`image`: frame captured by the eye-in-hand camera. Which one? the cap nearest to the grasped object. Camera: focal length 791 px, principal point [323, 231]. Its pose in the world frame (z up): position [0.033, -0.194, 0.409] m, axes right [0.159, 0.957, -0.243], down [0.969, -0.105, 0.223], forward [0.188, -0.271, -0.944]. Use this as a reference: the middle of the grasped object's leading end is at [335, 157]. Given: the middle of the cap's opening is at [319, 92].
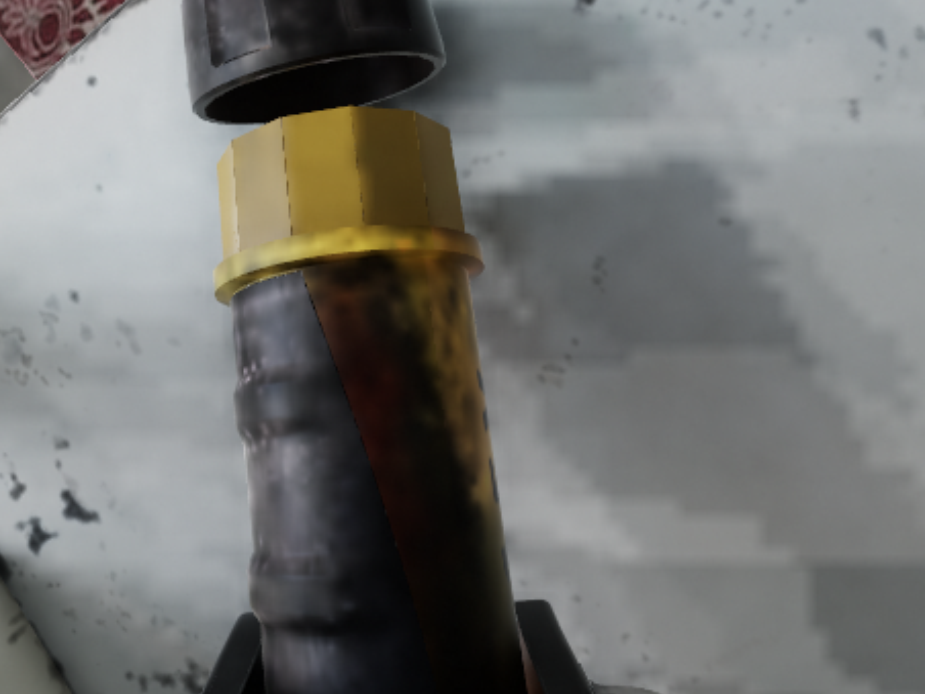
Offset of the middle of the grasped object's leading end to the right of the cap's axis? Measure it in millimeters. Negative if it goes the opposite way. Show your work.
Leading end at [335, 157], cap at [319, 92]
Gap along the axis ≈ 14.4 mm
Pushed straight in, it lands at [321, 86]
Its miss has a component of 2.6 px to the right
Scale that way ≈ 4.98 px/mm
Offset = 2.6 / 4.98 = 0.5 mm
Answer: +0.5
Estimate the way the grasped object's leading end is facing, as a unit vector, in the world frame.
[-0.89, -0.07, -0.45]
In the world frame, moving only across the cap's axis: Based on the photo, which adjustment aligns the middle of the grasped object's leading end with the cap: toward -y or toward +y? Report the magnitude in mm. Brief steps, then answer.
Move to the right ≈ -0.5 mm, along [-0.04, 0.97, -0.25]
Move further from the camera ≈ 5.5 mm, along [0.23, -0.24, -0.94]
y: -0.5 × 0.97 + 5.5 × -0.24 = -1.8 mm
Answer: -y, 1.8 mm
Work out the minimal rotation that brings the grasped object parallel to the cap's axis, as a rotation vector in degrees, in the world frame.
[-2, 15, 1]
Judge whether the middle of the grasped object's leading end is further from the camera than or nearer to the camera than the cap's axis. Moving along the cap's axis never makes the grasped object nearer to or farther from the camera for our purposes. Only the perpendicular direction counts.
Nearer
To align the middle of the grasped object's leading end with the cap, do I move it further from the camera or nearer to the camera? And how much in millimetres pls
Further, 5.5 mm
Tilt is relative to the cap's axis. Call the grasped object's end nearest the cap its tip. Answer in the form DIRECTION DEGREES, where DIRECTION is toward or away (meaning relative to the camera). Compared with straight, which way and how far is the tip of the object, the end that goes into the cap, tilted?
away 14
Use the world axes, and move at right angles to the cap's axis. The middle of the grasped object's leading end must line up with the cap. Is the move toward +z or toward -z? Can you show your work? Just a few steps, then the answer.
Move to the right ≈ -0.5 mm, along [-0.04, 0.97, -0.25]
Move further from the camera ≈ 5.5 mm, along [0.23, -0.24, -0.94]
z: -0.5 × -0.25 + 5.5 × -0.94 = -5.0 mm
Answer: -z
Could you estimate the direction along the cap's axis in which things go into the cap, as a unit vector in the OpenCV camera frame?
[-0.20, -0.98, 0.04]
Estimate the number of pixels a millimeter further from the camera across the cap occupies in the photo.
1.0
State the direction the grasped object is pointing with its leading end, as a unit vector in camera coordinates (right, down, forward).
[-0.10, -0.95, 0.28]
